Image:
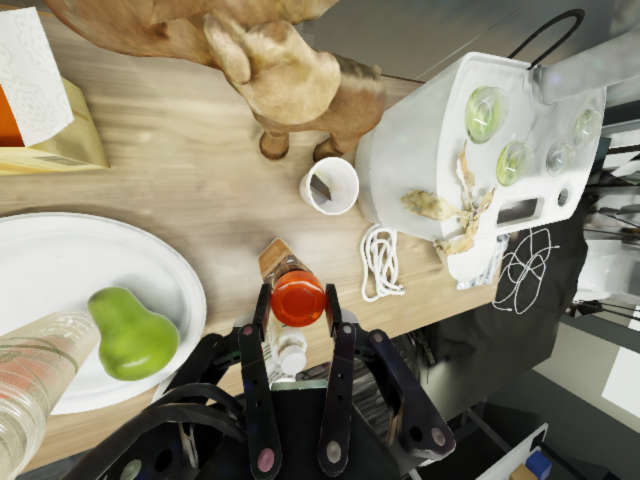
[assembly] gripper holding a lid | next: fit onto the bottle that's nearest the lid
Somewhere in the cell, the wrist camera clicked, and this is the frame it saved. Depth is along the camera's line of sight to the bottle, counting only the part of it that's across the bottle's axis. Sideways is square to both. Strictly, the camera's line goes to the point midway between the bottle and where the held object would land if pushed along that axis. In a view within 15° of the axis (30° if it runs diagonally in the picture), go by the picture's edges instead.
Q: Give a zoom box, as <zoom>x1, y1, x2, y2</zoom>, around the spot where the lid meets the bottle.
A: <zoom>250, 250, 350, 350</zoom>
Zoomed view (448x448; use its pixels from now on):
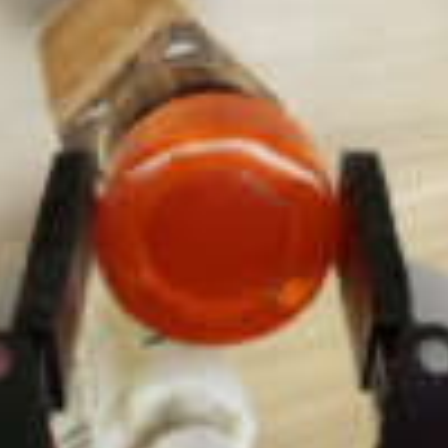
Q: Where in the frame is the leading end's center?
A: [217, 200]
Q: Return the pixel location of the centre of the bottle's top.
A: [200, 167]
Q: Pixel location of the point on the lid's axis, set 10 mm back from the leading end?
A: [218, 226]
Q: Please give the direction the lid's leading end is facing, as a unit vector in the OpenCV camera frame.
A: [-0.13, -0.21, 0.97]
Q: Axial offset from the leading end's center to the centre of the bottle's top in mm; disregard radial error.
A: 12.8 mm
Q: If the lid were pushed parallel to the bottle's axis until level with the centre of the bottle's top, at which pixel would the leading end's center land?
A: [202, 171]
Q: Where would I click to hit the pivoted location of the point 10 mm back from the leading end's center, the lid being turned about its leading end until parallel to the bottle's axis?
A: [231, 225]
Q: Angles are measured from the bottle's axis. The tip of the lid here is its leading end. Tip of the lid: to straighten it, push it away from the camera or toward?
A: Toward
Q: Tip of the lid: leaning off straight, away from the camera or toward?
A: Away
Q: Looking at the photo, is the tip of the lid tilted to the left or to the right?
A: To the right.
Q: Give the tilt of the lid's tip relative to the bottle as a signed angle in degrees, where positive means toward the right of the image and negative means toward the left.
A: +12°
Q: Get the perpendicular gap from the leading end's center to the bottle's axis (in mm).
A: 0.8
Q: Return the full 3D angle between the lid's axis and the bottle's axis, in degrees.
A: 13
